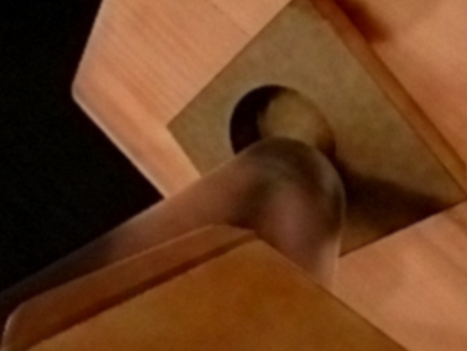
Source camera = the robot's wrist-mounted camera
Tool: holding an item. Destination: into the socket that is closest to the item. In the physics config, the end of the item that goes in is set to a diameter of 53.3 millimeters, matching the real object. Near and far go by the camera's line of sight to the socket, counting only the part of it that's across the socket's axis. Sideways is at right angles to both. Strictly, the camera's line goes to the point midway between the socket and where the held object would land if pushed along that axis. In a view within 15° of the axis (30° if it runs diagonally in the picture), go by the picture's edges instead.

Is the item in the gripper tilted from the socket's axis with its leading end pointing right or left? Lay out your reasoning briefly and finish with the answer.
Leading end at (288, 188)
20 mm back along its center line: (271, 216)
If it were straight, that would be at (267, 215)
The difference has a component of 3.6 px right
At about 2.81 px/mm, that's 3.6 / 2.81 = 1.3 mm
Its tail end leans asin(1.3 / 20) = 4° that way, so its leading end points left
=> Left
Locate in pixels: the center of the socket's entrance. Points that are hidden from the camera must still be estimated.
(278, 142)
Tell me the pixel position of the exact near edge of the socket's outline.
(315, 103)
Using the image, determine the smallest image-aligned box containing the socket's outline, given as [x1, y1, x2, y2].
[229, 85, 335, 196]
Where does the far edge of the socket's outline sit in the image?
(247, 175)
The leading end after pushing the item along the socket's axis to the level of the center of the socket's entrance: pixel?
(306, 168)
